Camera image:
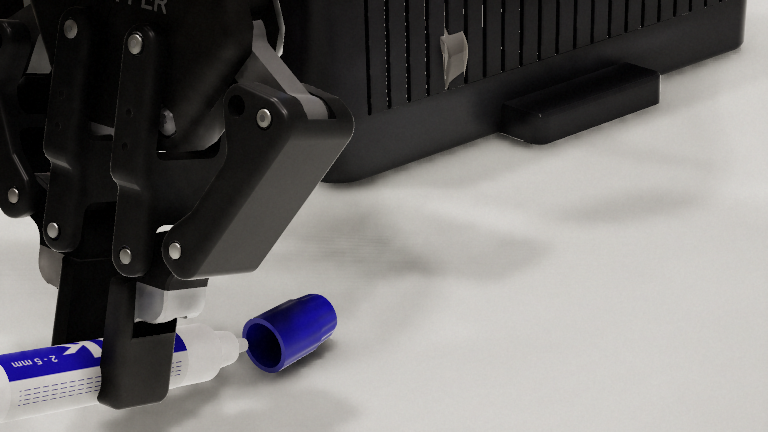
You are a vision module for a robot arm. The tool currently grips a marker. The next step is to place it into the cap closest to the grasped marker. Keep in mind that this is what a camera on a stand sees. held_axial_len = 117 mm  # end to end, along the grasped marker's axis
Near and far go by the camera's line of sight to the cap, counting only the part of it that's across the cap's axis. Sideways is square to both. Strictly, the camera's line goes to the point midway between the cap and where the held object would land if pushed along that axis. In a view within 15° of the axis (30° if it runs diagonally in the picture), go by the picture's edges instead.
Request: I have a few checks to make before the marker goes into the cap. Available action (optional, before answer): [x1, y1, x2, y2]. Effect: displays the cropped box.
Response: [130, 252, 310, 432]
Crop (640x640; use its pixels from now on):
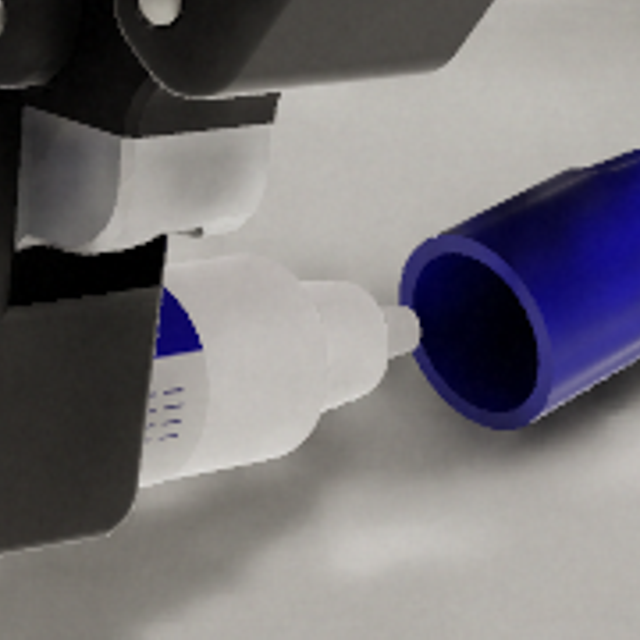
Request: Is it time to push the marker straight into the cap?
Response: No. Swing the marker's rear end 13° down in the image and 9° away from the camera, pivoting on its leading end. Move the marker 3 mm down in the image. Then slide it straight in.
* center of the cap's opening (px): x=475, y=332
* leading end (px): x=403, y=329
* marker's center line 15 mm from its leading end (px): x=282, y=351
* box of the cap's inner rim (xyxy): [413, 253, 538, 412]
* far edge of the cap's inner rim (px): x=428, y=358
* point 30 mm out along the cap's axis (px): x=229, y=467
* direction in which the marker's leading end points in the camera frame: [0.62, -0.07, 0.78]
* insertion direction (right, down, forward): [0.64, -0.33, 0.70]
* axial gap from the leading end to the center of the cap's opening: 7 mm
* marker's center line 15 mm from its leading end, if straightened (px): x=280, y=395
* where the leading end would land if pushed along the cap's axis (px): x=456, y=300
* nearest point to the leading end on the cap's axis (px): x=422, y=361
